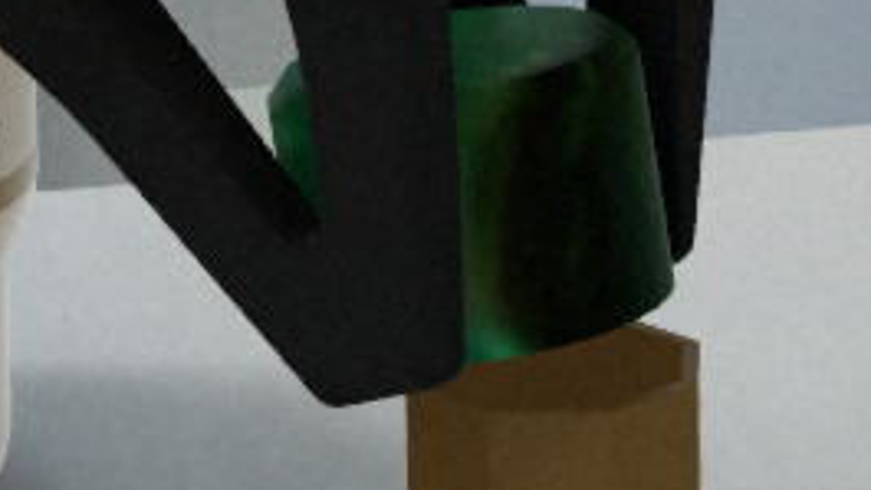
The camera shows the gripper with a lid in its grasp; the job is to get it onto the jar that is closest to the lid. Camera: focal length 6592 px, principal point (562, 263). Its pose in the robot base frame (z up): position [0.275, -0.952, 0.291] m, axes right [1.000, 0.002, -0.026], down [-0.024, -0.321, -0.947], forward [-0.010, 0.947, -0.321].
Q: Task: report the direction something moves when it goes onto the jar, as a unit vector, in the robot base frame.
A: [0.00, 0.00, -1.00]
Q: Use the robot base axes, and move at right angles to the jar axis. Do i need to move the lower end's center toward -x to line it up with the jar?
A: no
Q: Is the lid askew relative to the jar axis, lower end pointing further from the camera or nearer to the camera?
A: nearer
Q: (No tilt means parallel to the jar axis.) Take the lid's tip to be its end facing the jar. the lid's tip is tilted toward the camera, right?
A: yes
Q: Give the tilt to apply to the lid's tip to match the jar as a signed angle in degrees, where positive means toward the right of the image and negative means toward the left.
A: -6°
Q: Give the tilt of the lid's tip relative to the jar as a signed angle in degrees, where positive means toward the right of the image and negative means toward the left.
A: +6°
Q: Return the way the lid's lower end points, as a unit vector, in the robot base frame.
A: [0.11, -0.05, -0.99]
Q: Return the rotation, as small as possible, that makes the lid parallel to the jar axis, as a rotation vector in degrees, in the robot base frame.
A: [3, 6, 0]
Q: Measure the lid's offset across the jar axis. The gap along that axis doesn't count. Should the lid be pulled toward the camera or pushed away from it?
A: pushed
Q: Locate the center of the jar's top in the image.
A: (552, 361)
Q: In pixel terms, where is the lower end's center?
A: (490, 308)
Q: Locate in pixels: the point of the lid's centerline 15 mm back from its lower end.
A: (466, 139)
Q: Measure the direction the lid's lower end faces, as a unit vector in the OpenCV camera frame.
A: [0.14, 0.95, 0.27]
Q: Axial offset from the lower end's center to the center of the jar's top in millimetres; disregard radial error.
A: 6 mm
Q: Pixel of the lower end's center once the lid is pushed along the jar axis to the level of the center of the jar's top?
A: (492, 375)
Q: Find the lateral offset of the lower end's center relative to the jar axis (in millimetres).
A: 6 mm
